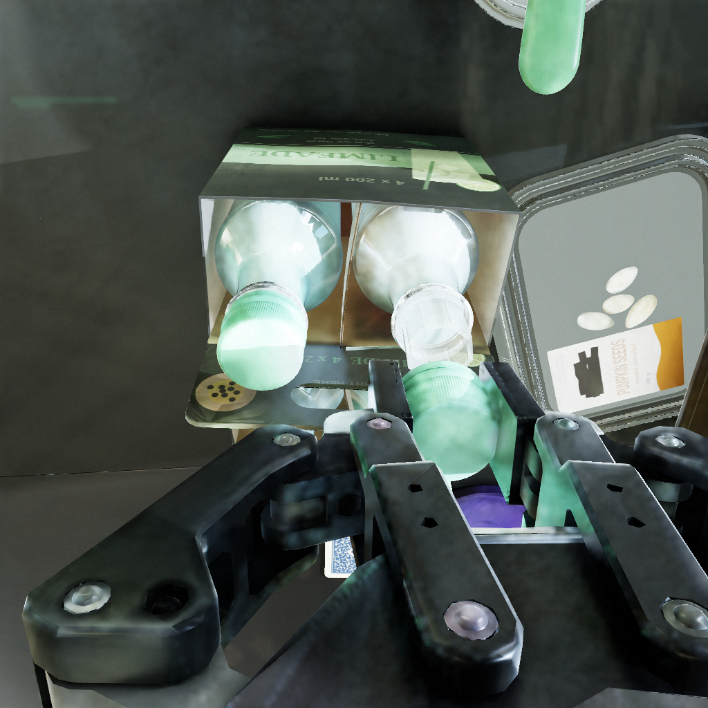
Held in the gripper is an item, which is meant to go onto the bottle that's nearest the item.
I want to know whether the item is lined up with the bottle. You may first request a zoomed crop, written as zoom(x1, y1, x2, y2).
zoom(320, 280, 510, 470)
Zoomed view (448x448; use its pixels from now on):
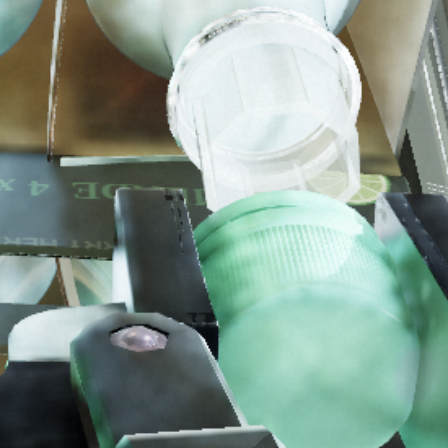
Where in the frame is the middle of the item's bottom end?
x=278, y=282
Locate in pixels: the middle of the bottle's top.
x=281, y=171
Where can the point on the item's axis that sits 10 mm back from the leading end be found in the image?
x=291, y=335
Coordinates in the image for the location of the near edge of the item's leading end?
x=255, y=192
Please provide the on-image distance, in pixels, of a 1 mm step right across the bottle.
8.1
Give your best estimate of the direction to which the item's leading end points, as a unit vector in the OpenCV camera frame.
[-0.03, -0.50, 0.86]
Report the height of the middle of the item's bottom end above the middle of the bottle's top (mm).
21.6
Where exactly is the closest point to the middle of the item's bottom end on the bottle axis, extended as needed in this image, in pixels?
x=308, y=273
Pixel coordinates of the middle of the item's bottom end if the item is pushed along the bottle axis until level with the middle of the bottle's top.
x=255, y=180
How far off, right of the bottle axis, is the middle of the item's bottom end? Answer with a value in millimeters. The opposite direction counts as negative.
-3.5
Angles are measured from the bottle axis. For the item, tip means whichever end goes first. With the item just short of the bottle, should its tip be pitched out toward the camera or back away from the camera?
Out toward the camera
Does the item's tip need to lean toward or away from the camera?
It needs to lean toward the camera.
